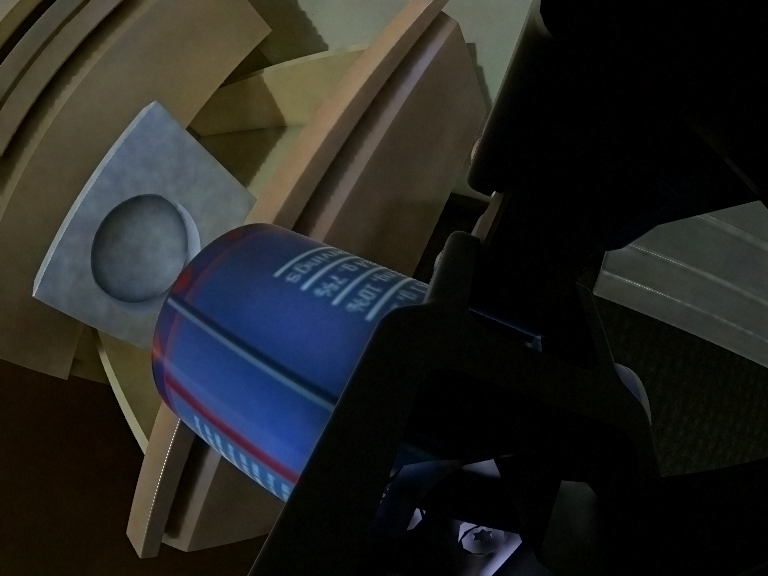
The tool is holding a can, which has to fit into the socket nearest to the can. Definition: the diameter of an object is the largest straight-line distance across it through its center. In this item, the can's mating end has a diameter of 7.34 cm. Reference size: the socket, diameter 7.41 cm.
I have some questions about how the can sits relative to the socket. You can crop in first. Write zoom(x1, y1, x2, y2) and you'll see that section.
zoom(100, 110, 440, 450)
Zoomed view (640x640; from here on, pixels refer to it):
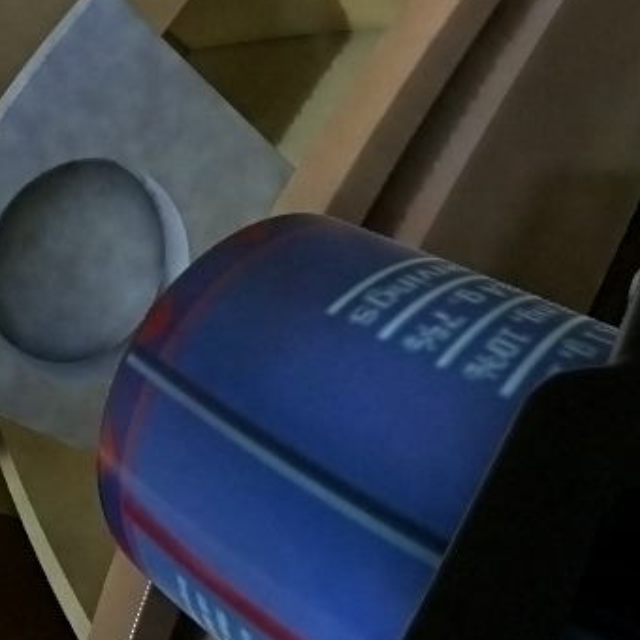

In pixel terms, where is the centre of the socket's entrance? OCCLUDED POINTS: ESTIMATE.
[90, 275]

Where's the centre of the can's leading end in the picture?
[263, 409]

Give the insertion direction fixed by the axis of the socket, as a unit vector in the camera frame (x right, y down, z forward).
[-0.81, -0.29, 0.52]

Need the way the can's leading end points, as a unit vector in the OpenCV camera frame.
[-0.88, -0.37, 0.29]

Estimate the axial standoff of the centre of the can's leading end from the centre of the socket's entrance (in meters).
0.1128 m

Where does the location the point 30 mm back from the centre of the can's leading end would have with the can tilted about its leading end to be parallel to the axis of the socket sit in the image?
[369, 482]

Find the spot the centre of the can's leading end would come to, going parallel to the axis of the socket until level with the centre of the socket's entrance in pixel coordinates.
[92, 274]

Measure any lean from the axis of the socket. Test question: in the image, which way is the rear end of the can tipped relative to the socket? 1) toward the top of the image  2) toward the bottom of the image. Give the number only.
2

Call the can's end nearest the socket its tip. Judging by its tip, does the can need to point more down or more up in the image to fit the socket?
down

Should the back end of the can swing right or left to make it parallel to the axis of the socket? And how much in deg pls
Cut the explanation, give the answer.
left, 10°
